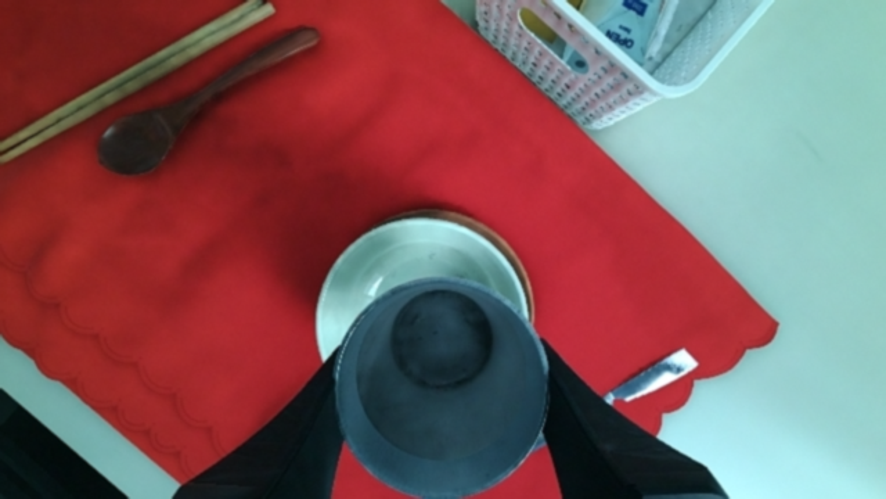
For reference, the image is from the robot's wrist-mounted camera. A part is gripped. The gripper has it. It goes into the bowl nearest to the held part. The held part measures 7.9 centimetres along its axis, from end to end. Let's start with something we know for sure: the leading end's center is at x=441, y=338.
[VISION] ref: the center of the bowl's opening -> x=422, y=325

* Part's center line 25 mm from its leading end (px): x=441, y=348
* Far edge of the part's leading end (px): x=435, y=387
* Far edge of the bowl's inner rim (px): x=410, y=425
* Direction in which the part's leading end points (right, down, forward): [0.00, 0.05, 1.00]
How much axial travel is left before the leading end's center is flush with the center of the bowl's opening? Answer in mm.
Can't tell exactly from nearly end-on: about 0 to 14 mm. A side view would settle it.
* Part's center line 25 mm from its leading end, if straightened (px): x=441, y=352
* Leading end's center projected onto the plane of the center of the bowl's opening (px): x=441, y=336
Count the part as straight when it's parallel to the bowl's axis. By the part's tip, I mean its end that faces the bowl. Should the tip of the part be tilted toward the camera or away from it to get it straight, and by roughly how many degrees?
Toward the camera, 4.4°
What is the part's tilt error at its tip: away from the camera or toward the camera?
The tip is off by 4.4° away from the camera.
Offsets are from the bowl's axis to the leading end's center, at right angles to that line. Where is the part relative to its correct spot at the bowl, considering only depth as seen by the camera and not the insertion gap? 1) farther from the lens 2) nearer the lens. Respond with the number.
1
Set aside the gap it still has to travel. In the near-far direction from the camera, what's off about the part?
It's too far from the camera.
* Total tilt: 4.4°
